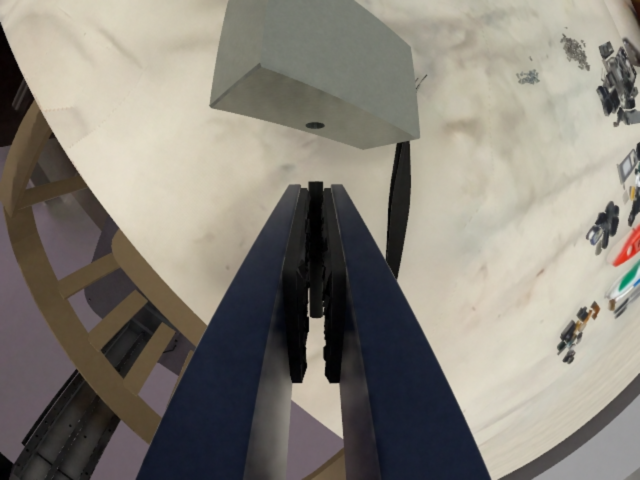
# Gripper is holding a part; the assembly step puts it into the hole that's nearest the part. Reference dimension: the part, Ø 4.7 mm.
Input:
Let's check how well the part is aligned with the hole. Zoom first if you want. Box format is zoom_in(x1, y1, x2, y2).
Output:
zoom_in(190, 50, 390, 250)
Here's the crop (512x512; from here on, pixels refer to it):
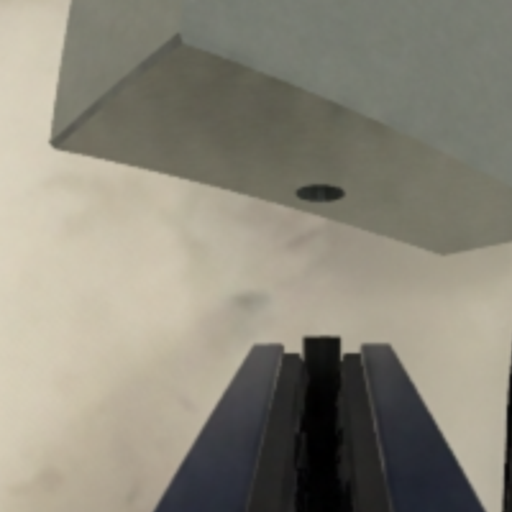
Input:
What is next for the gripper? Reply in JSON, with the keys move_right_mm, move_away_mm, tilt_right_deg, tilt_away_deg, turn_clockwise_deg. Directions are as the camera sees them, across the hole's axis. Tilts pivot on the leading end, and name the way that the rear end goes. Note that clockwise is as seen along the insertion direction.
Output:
{"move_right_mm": -0.4, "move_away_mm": -8.3, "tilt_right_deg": -1, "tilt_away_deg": -8, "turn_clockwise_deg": 0}
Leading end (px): (321, 336)
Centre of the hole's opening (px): (320, 193)
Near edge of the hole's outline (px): (320, 184)
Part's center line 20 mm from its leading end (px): (322, 496)
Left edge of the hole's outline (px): (295, 193)
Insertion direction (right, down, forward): [0.01, -1.00, -0.04]
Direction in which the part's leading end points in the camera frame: [0.00, -0.98, -0.17]
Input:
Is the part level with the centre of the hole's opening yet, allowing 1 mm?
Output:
No
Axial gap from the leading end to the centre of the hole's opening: 15.7 mm
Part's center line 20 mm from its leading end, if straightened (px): (320, 499)
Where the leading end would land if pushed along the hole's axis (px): (323, 216)
